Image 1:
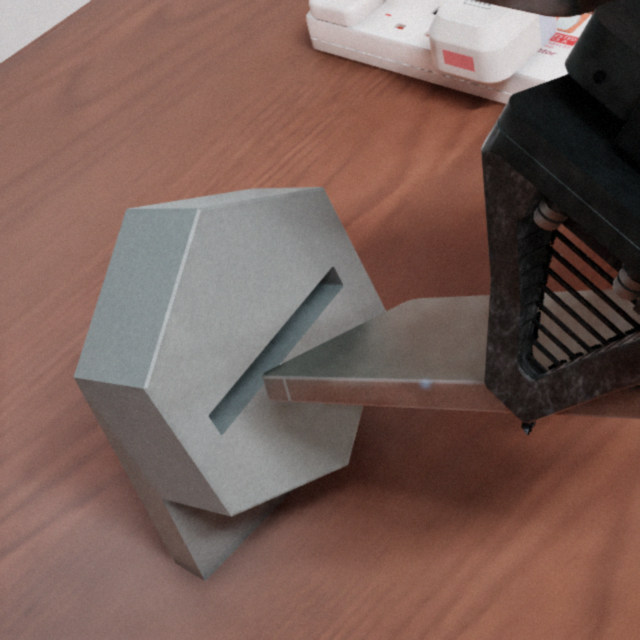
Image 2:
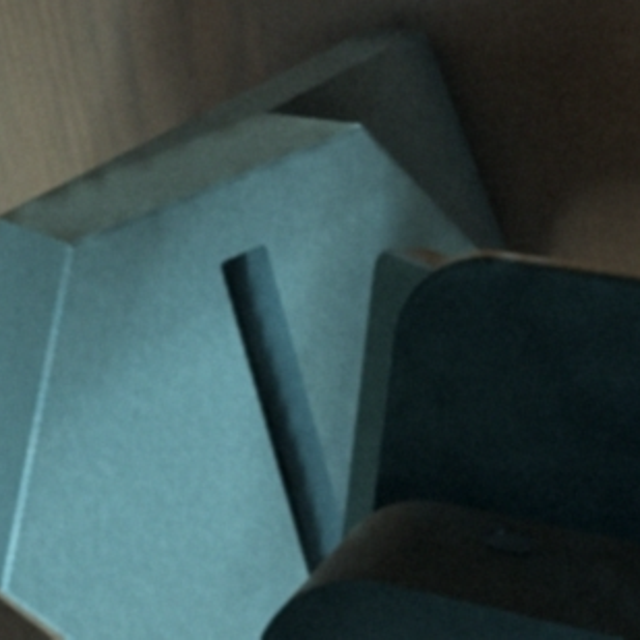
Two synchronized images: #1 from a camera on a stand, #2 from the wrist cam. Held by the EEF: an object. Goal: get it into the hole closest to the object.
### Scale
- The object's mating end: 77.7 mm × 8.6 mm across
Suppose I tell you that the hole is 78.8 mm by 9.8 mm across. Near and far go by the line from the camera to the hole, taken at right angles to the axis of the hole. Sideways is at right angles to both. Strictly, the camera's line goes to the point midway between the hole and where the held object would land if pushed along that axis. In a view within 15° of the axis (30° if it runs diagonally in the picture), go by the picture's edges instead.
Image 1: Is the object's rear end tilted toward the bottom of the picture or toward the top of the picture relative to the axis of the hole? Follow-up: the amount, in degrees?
4° up
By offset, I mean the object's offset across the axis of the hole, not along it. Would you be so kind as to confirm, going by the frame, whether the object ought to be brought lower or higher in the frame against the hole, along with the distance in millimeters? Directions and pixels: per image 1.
Lower, 2 mm
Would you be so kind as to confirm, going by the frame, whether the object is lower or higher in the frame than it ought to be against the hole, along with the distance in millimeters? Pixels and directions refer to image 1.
Higher, 2 mm
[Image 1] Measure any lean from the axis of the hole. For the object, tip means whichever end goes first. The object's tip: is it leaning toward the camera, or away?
away
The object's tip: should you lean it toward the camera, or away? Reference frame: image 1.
toward
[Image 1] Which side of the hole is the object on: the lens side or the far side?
the far side
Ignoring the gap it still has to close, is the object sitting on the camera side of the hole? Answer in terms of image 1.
No
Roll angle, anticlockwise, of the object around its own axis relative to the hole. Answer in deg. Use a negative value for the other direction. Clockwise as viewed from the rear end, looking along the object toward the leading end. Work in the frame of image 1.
-22
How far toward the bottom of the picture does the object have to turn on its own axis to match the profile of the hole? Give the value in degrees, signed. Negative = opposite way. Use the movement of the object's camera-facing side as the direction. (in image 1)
22
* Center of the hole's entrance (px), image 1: (279, 346)
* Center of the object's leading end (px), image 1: (341, 346)
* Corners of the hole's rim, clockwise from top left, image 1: (333, 265), (343, 285), (221, 436), (208, 415)
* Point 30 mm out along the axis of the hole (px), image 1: (343, 353)
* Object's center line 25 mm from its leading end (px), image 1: (394, 346)
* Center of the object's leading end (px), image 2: (370, 465)
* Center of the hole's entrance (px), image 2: (296, 446)
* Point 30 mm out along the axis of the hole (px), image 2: (386, 492)
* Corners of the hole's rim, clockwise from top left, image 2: (219, 263), (265, 243), (367, 613), (326, 636)
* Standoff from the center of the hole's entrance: 0.026 m
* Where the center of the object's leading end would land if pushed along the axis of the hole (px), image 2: (294, 427)
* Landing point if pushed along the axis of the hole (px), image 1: (286, 340)
